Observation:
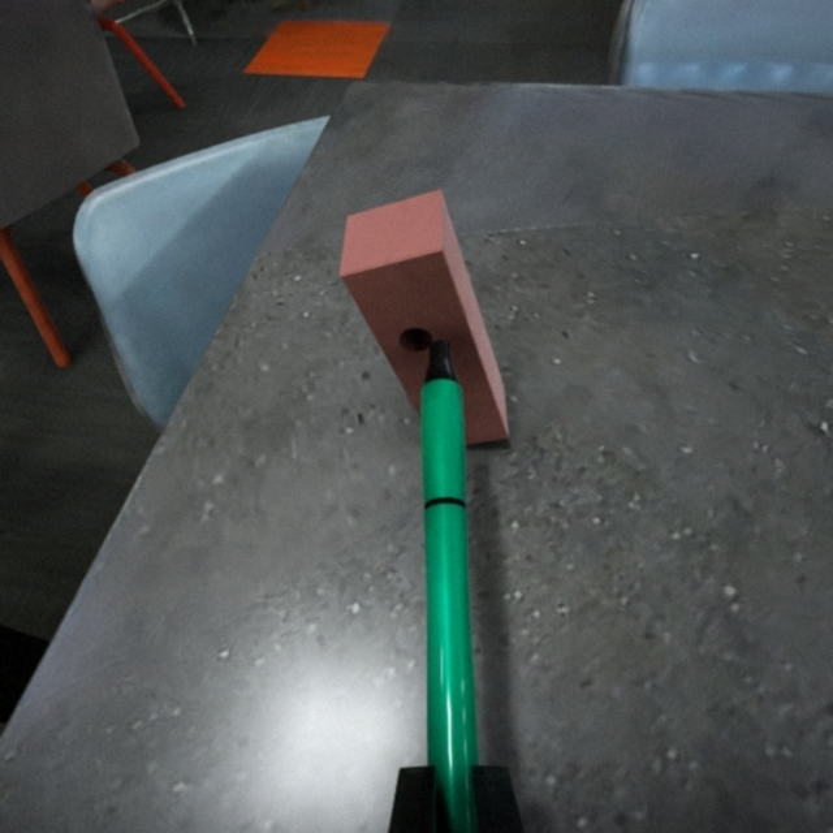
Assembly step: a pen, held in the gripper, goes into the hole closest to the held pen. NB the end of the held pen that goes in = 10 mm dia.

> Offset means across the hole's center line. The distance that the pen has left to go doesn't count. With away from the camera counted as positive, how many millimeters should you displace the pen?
3.5 mm

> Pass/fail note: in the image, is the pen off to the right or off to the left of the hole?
Off to the right
